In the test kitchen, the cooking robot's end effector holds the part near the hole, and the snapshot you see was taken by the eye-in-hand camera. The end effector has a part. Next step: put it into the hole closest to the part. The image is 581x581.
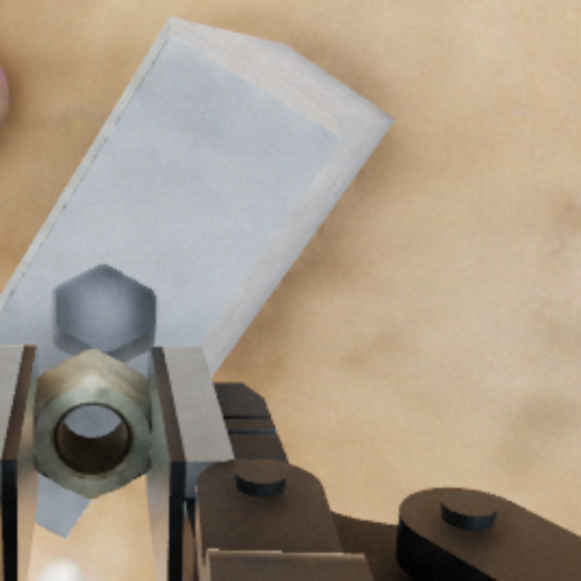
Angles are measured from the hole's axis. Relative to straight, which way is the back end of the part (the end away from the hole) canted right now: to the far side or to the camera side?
Camera side
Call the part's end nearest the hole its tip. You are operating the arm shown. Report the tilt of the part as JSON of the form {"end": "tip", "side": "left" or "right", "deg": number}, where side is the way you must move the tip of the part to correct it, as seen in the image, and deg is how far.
{"end": "tip", "side": "right", "deg": 3}
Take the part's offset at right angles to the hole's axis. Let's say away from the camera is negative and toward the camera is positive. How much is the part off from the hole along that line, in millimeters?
-2 mm
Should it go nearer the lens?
Yes
